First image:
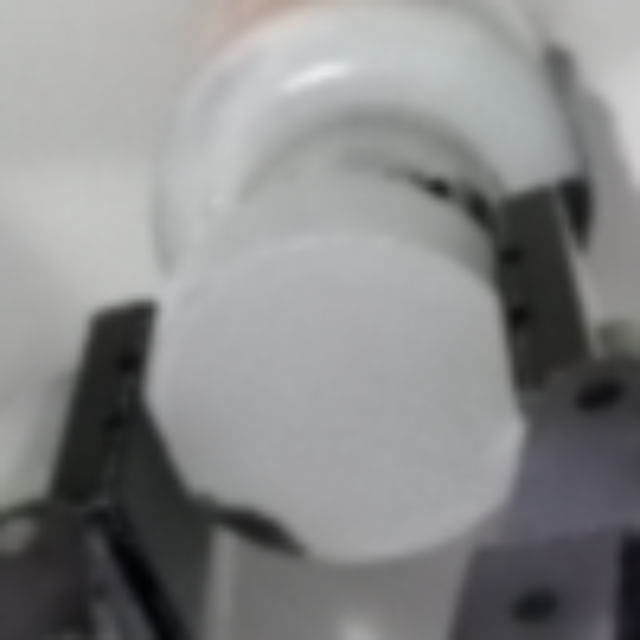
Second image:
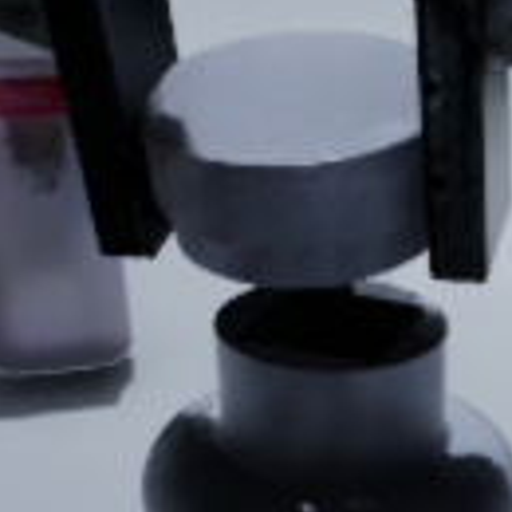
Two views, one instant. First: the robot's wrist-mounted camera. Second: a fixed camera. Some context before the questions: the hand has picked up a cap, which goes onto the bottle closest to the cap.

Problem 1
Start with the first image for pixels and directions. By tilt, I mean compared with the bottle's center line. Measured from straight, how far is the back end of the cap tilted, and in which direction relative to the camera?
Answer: 9.3°, away from the camera
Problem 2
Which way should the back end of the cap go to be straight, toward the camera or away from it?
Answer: Toward the camera, by 9.3°.
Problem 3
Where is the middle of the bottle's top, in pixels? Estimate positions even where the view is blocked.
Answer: [373, 282]
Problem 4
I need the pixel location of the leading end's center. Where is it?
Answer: [346, 324]
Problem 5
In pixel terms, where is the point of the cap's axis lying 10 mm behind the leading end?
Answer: [345, 375]
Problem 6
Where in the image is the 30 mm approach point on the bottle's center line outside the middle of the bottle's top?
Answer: [376, 389]
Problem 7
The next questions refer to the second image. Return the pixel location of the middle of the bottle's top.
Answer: [331, 321]
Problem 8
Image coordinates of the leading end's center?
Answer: [312, 216]
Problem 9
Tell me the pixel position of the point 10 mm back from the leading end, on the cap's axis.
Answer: [303, 143]
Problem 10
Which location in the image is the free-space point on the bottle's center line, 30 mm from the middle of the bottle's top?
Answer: [327, 92]
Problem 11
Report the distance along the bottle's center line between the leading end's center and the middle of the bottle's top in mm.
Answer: 14 mm
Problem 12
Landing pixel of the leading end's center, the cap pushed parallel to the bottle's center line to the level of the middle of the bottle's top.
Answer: [314, 315]
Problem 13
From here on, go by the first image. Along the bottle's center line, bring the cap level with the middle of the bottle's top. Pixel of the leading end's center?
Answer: [346, 279]
